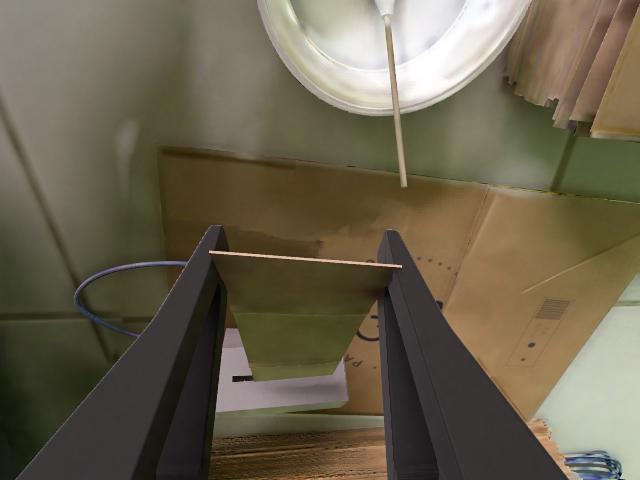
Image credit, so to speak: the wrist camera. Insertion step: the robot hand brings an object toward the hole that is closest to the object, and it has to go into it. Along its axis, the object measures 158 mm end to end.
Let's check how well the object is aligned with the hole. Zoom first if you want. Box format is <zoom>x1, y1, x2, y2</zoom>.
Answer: <zoom>180, 190, 390, 400</zoom>
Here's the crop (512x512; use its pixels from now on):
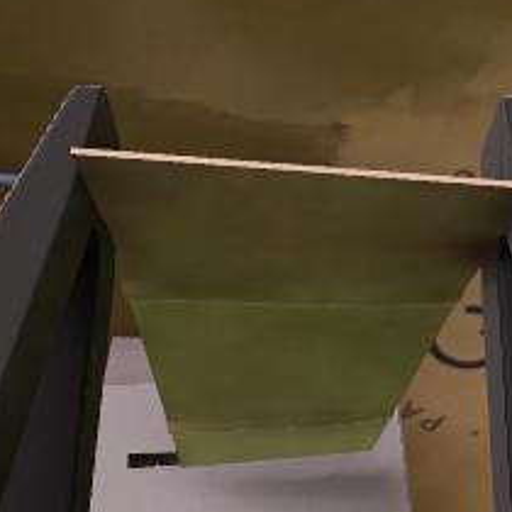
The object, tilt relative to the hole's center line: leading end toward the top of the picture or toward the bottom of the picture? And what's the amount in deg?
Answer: Up, 0.7 deg
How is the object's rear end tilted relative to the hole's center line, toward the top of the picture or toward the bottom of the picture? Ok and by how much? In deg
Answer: Down, 0.7 deg
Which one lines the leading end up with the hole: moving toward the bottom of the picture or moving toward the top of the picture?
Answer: Up
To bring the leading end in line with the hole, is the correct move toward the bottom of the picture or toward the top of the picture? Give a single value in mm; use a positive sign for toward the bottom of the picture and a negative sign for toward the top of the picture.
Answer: -4
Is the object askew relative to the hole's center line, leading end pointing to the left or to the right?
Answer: Right
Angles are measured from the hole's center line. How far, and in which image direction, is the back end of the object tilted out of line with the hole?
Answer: 3.7° to the left
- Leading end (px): (277, 457)
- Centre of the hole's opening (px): (224, 454)
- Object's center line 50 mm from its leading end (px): (282, 410)
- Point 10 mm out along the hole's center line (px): (225, 445)
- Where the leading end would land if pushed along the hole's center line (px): (272, 471)
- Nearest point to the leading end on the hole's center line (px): (226, 439)
